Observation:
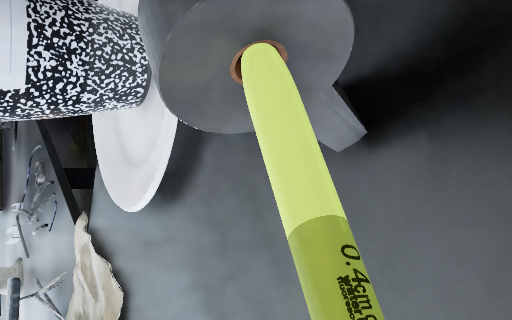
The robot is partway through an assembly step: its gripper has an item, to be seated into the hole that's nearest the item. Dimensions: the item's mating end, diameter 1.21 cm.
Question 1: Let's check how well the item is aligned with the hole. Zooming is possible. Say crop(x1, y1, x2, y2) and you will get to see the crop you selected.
crop(100, 0, 350, 250)
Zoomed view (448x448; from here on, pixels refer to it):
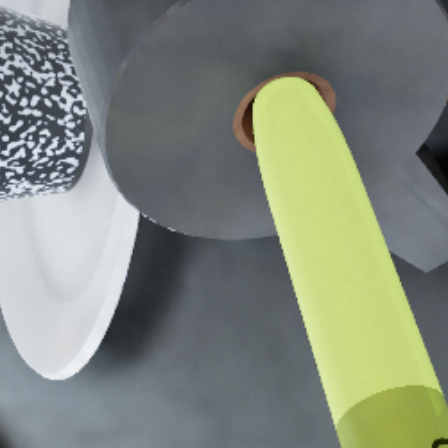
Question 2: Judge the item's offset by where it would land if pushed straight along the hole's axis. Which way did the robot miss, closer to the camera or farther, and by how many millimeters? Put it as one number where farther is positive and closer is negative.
-8.0 mm
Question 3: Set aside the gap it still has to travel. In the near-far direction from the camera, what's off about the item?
It's too near the camera.
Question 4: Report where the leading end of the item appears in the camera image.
[283, 98]
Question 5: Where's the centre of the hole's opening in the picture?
[285, 114]
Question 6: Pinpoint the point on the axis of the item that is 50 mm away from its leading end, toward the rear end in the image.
[388, 408]
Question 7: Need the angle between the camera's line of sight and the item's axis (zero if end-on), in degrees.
46°
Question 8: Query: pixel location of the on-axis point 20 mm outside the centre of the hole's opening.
[330, 212]
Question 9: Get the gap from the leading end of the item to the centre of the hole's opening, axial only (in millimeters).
4.7 mm
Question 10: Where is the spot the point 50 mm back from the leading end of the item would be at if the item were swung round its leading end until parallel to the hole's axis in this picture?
[423, 393]
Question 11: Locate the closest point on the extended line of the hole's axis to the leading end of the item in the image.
[295, 136]
